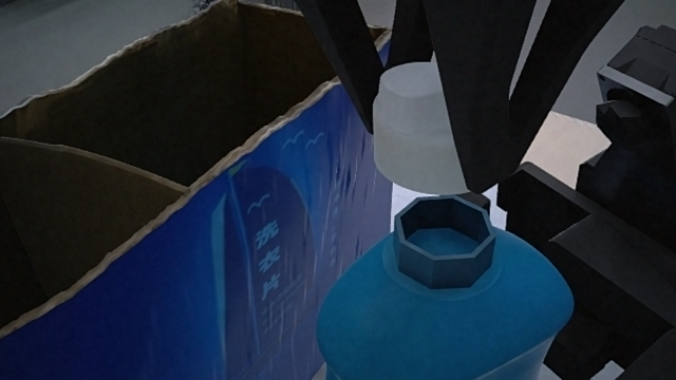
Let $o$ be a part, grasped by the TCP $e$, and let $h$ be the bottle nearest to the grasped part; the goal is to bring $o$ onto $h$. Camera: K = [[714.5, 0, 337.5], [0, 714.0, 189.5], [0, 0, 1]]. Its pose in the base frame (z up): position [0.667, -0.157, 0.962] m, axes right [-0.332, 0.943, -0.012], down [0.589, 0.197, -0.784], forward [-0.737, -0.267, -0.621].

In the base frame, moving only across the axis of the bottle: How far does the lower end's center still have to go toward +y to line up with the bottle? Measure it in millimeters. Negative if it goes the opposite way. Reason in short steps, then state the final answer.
Move to the right ≈ 3.3 mm, along [-0.16, 0.99, 0.00]
Move away from the viewer ≈ -3.1 mm, along [-0.99, -0.16, 0.00]
y: 3.3 × 0.99 + -3.1 × -0.16 = 3.8 mm
Answer: 3.8
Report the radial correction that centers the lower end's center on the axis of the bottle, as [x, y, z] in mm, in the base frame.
[2.5, 3.8, 0.0]
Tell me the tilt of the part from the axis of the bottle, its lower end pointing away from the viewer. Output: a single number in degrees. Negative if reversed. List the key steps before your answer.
If it were straight, the part would be seen about 55° from end-on
It's seen about 55° from end-on
Its top leans 55 - 55 = 0°
Answer: 0
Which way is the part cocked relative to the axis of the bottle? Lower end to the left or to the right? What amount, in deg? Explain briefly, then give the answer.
Lower end at x=438, y=155
10 mm back along its center line: x=440, y=121
If it were straight, that would be at x=441, y=121
The difference has a component of 0.5 px to the left
At about 4.24 px/mm, that's 0.5 / 4.24 = 0.1 mm
Its top leans asin(0.1 / 10) = 1° that way, so its lower end points to the right
Answer: right, 1°
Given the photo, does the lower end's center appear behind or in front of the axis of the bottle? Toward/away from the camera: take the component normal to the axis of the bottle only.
behind
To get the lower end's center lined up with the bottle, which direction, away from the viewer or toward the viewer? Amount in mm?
toward, 3.1 mm
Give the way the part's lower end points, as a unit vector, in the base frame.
[0.01, 0.01, -1.00]
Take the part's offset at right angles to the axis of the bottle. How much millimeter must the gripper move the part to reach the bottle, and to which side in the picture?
3.3 mm to the right
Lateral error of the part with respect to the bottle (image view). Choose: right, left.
Left
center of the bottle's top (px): x=444, y=225
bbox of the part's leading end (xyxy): [374, 121, 503, 194]
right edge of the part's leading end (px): x=503, y=160
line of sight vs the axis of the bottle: 49°
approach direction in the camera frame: [0.01, 0.78, 0.62]
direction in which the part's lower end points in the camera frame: [0.02, 0.79, 0.61]
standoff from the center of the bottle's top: 19.9 mm
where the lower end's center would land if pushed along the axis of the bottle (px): x=432, y=216
